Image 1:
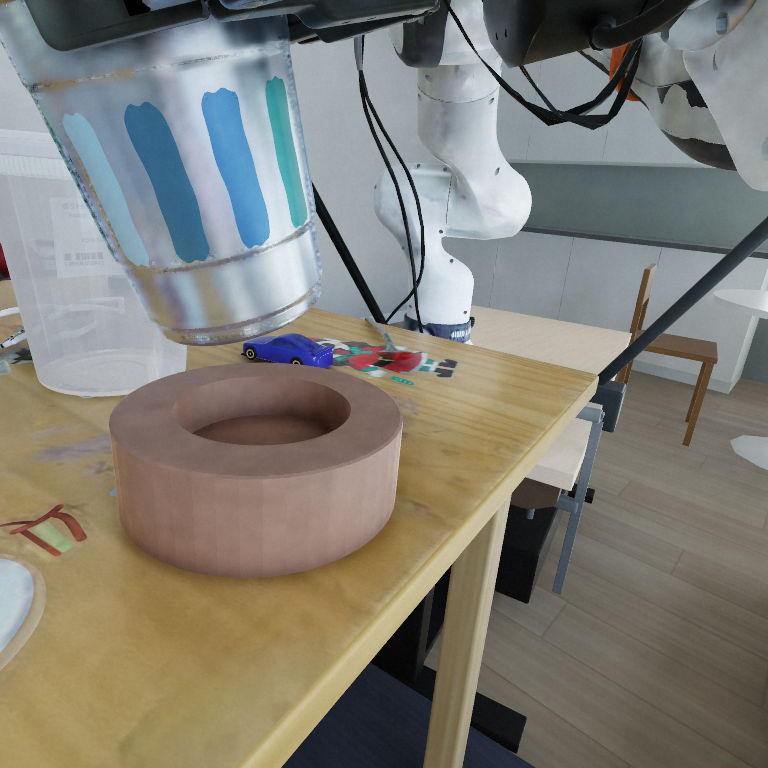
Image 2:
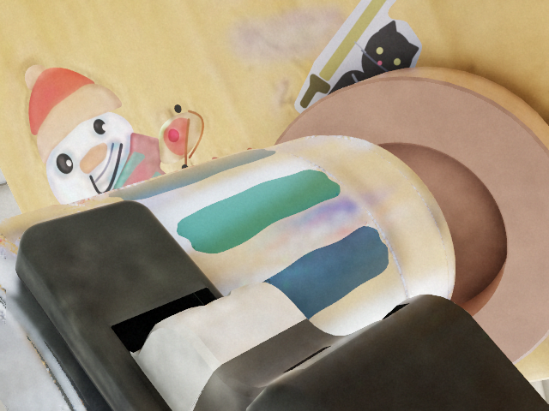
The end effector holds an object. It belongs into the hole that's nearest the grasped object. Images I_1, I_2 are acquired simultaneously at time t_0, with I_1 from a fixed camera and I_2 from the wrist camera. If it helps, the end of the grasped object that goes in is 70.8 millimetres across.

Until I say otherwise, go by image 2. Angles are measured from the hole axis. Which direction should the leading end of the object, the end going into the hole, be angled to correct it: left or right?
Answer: left

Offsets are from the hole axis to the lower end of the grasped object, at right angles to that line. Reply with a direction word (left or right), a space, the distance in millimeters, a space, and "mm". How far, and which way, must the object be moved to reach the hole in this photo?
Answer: right 5.0 mm

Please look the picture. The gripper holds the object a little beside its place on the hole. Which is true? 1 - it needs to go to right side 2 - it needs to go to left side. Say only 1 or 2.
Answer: 1

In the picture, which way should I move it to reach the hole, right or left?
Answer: right

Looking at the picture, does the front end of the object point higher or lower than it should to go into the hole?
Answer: higher

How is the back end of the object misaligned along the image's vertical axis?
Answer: Tilted down

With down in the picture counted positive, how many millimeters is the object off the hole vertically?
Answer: -12.9 mm

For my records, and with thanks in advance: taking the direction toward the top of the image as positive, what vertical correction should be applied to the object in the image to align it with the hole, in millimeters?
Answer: -12.9 mm
